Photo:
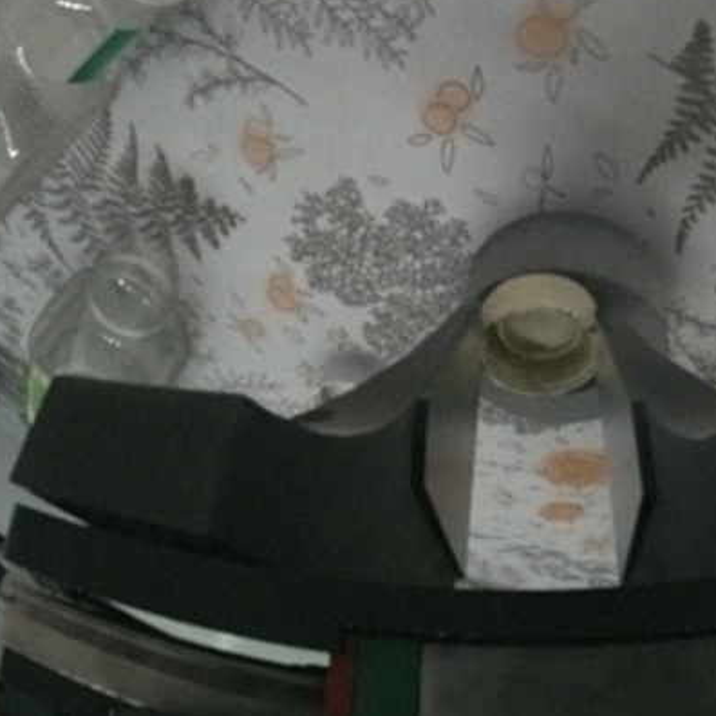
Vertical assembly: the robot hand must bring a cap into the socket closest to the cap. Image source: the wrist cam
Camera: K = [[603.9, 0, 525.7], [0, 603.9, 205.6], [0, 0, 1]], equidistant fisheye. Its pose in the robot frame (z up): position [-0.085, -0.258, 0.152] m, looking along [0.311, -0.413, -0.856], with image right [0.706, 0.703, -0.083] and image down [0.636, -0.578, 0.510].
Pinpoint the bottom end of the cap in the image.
(539, 319)
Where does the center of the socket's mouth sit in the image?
(559, 357)
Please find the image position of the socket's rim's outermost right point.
(615, 361)
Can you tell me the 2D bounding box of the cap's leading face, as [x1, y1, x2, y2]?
[481, 272, 597, 360]
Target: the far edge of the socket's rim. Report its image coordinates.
(555, 394)
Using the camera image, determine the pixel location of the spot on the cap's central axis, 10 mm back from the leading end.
(539, 345)
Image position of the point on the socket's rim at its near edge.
(562, 314)
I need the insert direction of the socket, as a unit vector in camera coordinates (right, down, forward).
[0.08, -0.51, 0.86]
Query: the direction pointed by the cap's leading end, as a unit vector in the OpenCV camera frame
[0.03, -0.51, 0.86]
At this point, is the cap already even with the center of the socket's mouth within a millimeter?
No
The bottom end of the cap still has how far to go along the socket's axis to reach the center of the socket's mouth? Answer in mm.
5.5 mm
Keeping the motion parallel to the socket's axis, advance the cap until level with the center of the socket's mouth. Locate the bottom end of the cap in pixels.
(541, 305)
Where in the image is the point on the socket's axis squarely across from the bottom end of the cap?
(558, 371)
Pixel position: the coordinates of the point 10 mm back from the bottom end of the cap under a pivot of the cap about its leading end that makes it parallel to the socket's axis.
(537, 345)
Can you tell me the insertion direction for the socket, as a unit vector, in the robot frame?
[0.00, 0.00, -1.00]
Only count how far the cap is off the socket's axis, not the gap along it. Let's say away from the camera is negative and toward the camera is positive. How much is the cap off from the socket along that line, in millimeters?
+19.0 mm
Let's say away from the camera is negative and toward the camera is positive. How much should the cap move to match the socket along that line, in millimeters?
-19.0 mm
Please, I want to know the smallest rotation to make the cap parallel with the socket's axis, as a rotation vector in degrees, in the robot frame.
[2, -2, 0]
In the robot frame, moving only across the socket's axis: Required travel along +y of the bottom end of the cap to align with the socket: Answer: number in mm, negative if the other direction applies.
-9.8
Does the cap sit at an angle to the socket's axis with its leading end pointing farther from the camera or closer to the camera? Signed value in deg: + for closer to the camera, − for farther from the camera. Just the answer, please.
0
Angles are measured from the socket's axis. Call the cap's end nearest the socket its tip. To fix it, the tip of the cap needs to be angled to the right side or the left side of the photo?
It needs to be angled to the right side.
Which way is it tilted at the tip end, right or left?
left
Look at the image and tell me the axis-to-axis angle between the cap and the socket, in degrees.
3
